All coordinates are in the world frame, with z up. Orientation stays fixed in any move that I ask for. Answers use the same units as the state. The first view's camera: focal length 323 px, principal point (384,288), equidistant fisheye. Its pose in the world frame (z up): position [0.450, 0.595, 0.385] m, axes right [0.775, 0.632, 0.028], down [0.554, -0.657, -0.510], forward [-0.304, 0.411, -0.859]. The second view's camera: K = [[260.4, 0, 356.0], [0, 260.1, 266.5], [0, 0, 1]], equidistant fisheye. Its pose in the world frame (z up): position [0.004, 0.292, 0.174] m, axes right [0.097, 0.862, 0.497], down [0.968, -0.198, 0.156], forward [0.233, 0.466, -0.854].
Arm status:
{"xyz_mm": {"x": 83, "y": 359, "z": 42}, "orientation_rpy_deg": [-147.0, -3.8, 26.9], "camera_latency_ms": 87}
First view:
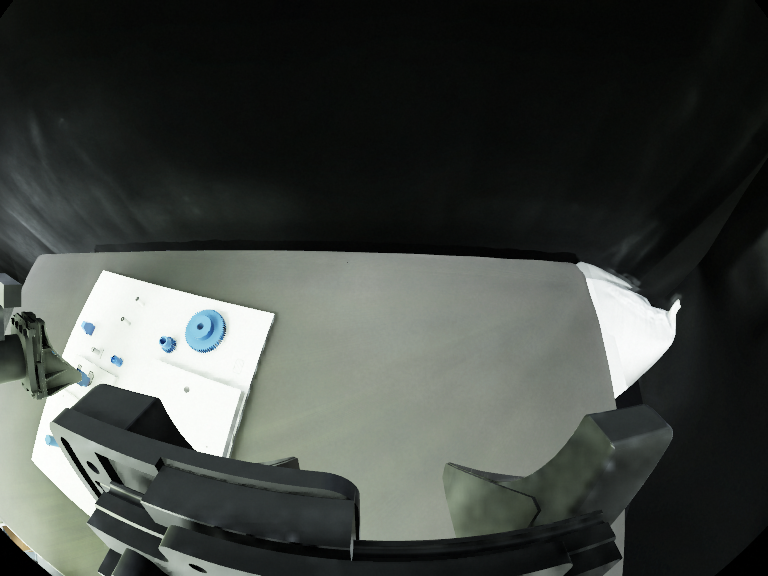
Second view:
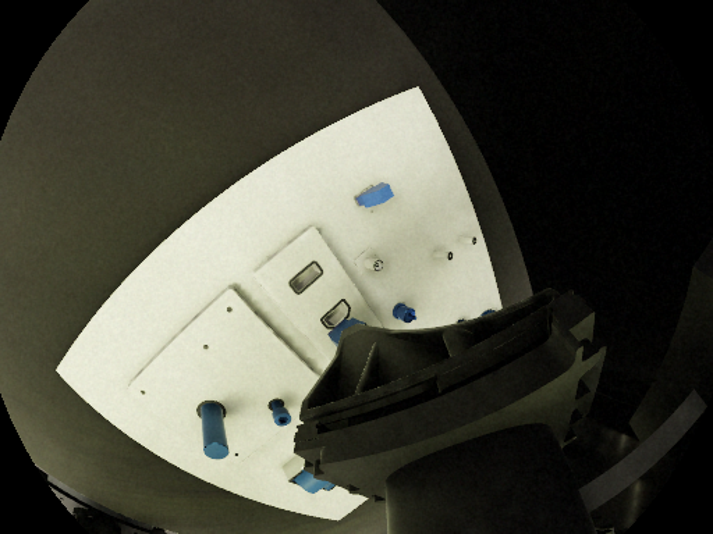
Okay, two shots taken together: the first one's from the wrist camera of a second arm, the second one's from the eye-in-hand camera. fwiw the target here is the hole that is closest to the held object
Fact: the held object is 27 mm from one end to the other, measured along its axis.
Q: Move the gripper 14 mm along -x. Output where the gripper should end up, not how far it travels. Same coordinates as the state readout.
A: {"x": 69, "y": 359, "z": 42}
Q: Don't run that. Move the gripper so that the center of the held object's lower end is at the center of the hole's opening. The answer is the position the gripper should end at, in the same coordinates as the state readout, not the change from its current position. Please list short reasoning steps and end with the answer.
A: Now at {"x": 83, "y": 359, "z": 42}
Move by {"x": -8, "y": 3, "z": -7}
x: 83 - 8 = 75
y: 359 + 3 = 362
z: 42 - 7 = 35
Answer: {"x": 75, "y": 362, "z": 35}
